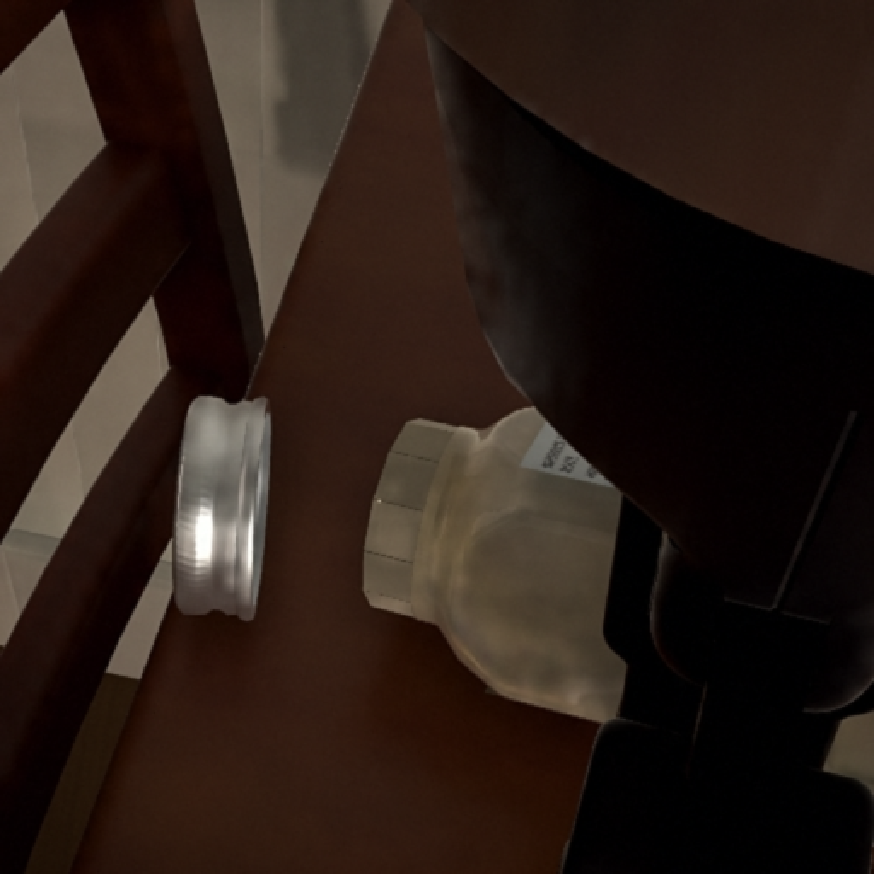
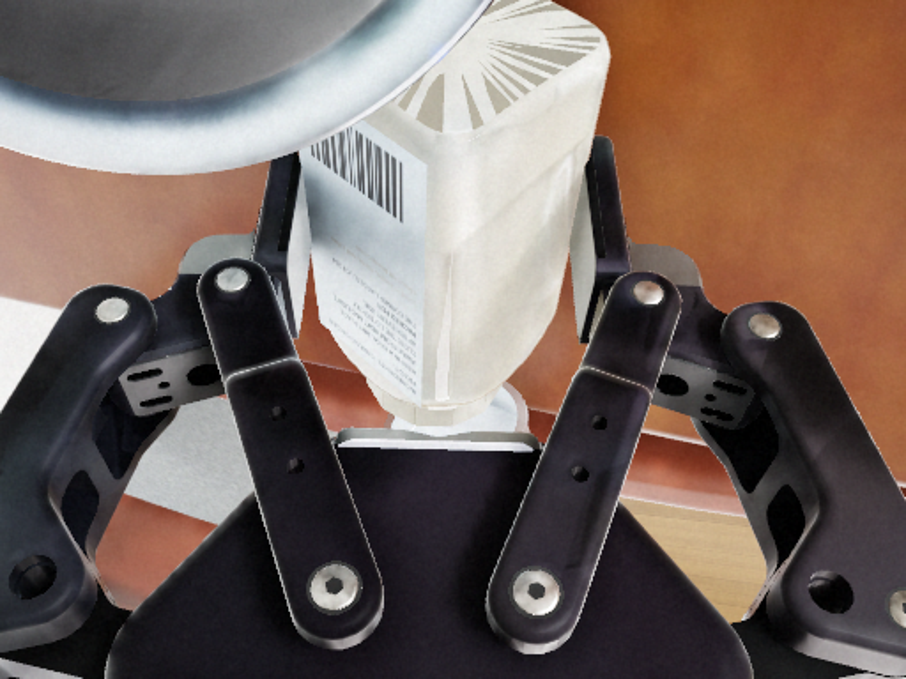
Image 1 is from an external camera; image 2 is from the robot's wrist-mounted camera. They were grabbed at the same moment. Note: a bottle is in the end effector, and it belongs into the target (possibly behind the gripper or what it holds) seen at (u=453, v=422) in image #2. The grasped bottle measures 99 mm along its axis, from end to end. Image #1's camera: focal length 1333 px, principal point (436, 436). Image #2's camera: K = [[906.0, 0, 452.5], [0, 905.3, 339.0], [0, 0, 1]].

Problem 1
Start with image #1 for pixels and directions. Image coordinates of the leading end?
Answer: (395, 511)

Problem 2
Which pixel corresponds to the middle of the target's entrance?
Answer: (261, 508)

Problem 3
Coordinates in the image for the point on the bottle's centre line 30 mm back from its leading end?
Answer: (555, 549)

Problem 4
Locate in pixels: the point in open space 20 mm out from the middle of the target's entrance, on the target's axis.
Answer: (369, 515)

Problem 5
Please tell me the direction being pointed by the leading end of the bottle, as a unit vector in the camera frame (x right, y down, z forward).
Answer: [-0.95, -0.21, 0.22]

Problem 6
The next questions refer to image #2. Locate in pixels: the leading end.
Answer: (434, 369)

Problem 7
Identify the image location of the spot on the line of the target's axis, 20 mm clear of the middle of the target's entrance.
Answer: (437, 370)

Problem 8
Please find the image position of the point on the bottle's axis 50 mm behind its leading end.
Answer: (440, 234)

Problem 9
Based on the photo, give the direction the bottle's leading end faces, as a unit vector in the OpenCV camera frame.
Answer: [-0.04, 0.60, 0.80]

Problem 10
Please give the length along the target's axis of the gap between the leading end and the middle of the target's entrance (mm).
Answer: 24.5 mm

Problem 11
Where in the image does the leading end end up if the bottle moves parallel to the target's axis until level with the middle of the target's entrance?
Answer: (454, 433)

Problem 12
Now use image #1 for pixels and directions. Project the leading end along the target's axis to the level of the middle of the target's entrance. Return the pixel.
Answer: (260, 502)

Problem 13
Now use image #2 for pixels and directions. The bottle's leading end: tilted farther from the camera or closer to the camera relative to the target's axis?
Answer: farther

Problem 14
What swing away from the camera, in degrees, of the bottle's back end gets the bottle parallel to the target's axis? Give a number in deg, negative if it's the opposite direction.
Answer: 15.2

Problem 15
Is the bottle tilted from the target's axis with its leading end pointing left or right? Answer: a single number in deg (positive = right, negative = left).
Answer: -11.0

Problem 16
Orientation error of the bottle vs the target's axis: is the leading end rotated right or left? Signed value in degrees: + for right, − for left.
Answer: -11.0

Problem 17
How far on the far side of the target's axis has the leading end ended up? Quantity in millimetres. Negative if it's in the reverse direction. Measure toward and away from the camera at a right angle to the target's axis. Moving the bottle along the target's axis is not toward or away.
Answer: -4.1

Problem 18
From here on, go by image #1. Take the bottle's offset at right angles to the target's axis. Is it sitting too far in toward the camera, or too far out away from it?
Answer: Too far in toward the camera

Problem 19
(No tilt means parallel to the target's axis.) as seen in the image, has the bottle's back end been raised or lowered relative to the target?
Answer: it's been lowered.
